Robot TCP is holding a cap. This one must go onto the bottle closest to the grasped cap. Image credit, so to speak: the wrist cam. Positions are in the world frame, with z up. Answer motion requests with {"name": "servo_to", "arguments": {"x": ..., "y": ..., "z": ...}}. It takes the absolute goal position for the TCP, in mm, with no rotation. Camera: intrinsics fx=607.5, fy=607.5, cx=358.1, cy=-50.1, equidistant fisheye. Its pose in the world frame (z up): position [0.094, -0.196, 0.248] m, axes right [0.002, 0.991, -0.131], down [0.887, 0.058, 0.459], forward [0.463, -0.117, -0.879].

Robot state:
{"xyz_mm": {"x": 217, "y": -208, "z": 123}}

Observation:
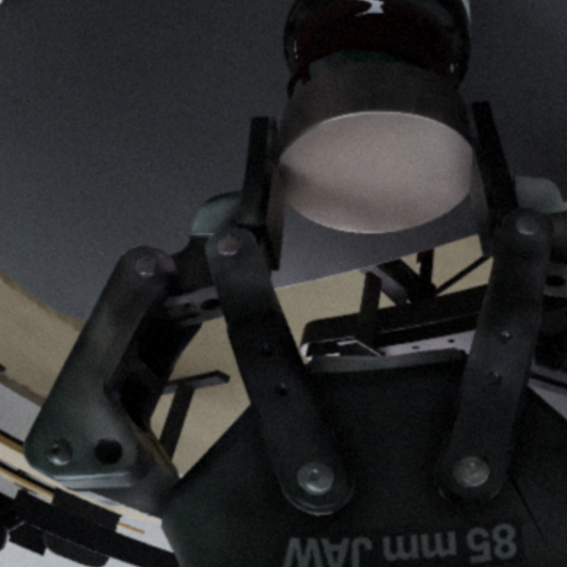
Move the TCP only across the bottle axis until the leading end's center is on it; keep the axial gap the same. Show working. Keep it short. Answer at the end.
Now at {"x": 217, "y": -208, "z": 123}
Move by {"x": -1, "y": -4, "z": 0}
x: 217 - 1 = 216
y: -208 - 4 = -212
z: 123 + 0 = 123
Answer: {"name": "servo_to", "arguments": {"x": 216, "y": -212, "z": 123}}

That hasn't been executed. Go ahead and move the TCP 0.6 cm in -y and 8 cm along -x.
{"name": "servo_to", "arguments": {"x": 137, "y": -214, "z": 123}}
